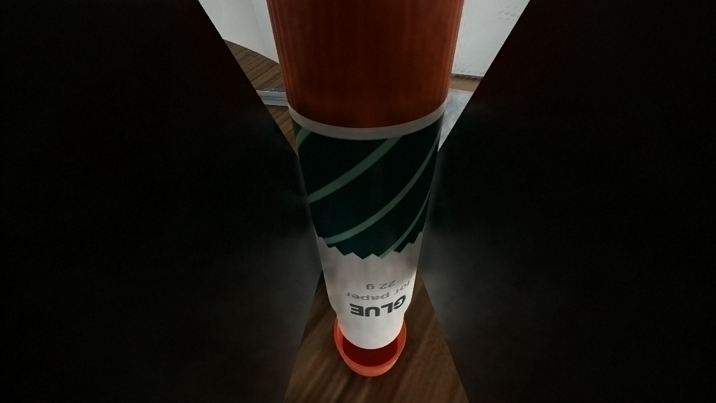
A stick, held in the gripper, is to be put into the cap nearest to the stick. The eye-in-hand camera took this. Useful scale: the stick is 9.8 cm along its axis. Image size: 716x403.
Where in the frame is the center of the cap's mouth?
(369, 329)
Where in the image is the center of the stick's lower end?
(370, 314)
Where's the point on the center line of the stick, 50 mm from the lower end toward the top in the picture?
(368, 218)
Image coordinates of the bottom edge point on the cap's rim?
(370, 367)
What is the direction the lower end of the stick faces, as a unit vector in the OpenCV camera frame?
[0.04, 0.73, 0.68]
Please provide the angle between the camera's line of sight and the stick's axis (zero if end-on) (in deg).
26°
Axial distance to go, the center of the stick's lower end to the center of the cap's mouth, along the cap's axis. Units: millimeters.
Can't tell exactly when looking along the axis: probably 1 to 13 mm. A look from the side would settle it.
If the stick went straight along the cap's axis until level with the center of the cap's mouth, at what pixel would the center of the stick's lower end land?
(370, 318)
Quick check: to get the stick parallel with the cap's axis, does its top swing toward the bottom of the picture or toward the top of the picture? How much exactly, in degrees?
down, 11°
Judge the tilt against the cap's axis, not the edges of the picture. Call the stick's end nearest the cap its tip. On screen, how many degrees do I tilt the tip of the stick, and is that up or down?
11°, up
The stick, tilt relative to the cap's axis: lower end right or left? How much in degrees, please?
0°
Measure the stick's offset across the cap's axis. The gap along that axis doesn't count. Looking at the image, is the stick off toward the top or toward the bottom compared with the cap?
It's off toward the top of the image.
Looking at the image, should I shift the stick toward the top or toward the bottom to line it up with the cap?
Shift it toward the bottom of the image.
